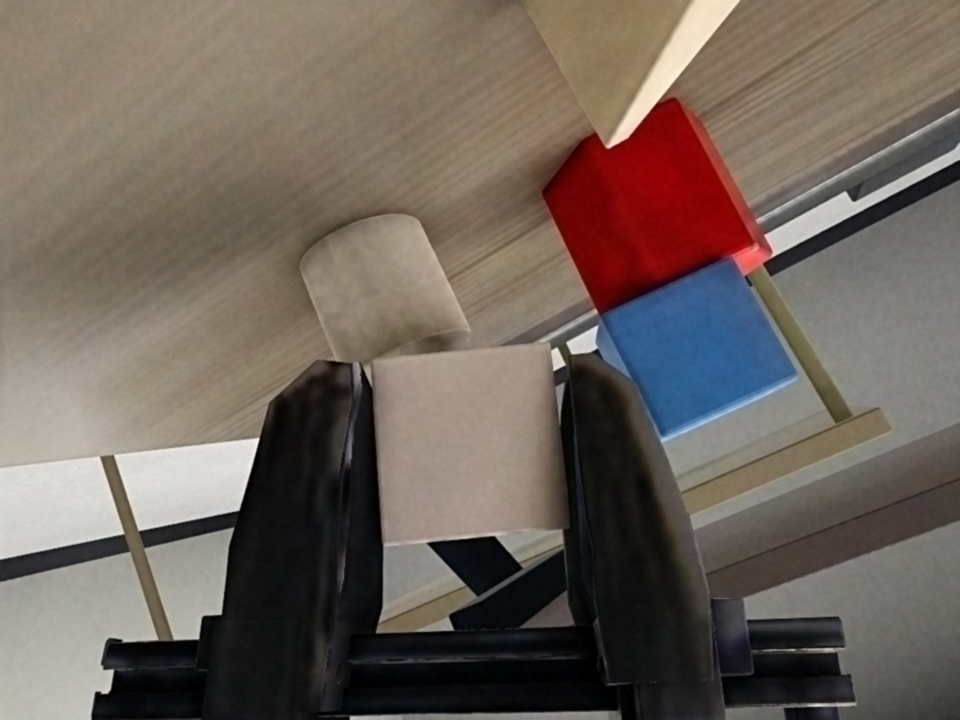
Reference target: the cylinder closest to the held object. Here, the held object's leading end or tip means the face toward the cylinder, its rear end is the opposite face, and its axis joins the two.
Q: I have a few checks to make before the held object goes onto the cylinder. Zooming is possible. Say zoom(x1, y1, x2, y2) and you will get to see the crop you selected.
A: zoom(170, 80, 670, 580)
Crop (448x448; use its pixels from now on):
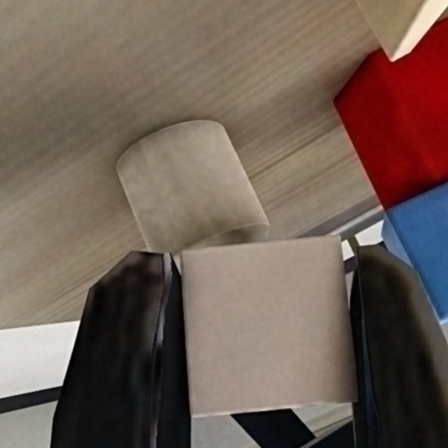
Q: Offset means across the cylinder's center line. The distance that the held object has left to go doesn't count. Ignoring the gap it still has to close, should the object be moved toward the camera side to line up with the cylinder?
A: No
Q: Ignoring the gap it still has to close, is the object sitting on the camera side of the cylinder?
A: Yes
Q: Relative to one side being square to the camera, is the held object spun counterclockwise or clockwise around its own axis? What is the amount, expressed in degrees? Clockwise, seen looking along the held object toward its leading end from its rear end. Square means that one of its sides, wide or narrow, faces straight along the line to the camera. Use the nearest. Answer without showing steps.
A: 1° counterclockwise
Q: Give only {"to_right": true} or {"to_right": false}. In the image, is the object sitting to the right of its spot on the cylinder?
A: {"to_right": true}
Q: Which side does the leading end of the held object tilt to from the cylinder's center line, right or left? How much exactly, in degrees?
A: 18° right
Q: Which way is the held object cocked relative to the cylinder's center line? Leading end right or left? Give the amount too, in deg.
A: 18° right
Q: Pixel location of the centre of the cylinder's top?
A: [216, 252]
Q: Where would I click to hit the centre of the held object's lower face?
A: [267, 274]
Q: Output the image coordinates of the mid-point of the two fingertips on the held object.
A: [267, 276]
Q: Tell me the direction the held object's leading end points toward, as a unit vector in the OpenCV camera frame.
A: [-0.09, -0.97, 0.22]
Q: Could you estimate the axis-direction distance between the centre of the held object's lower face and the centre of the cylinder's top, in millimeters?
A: 13.2
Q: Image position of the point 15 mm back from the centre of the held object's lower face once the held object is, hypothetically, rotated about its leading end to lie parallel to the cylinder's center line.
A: [295, 336]
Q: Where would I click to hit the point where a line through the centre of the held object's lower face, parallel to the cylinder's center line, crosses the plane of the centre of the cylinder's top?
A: [244, 222]
